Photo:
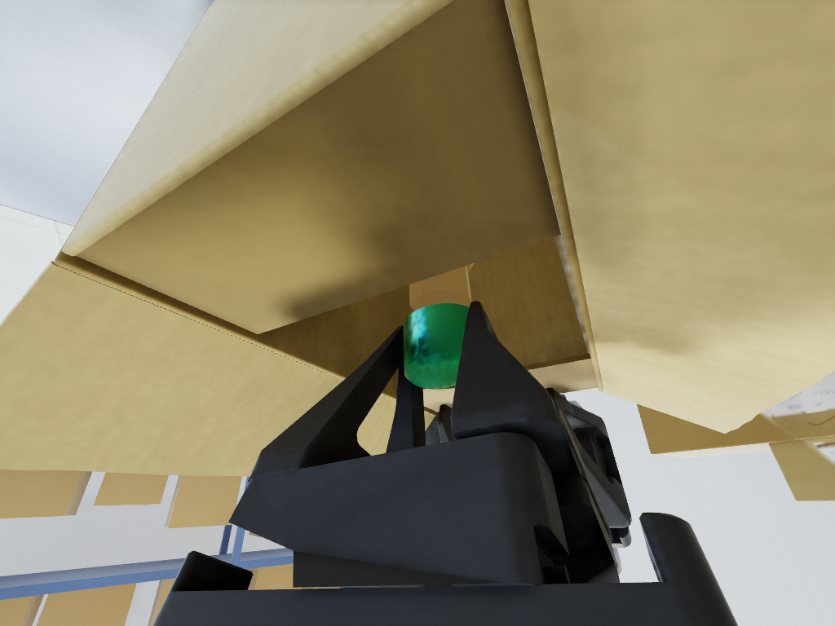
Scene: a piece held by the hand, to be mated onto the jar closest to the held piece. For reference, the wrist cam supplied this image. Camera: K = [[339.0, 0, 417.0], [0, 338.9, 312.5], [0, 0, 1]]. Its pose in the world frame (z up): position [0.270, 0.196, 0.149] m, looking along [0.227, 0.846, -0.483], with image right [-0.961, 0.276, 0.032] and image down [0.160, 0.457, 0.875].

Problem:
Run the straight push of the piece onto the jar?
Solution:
No. Tilt the piece's back end 5.3° away from the camera, pivoting on its leading end. Shift the piece 2.5 mm towards the camera. Then slide it straight on.
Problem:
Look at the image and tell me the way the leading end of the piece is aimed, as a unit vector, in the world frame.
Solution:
[0.05, 0.08, -1.00]
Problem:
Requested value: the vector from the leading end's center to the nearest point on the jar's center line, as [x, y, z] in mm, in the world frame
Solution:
[-1.0, -2.3, 0.0]
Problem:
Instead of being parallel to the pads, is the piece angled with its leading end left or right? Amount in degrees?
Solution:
0.0°
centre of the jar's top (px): (441, 306)
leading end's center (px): (441, 324)
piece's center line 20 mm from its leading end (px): (446, 368)
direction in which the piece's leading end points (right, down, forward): [-0.06, -0.82, 0.56]
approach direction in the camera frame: [-0.03, -0.88, 0.48]
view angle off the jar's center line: 60.2°
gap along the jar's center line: 7.6 mm
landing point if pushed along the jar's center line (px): (440, 309)
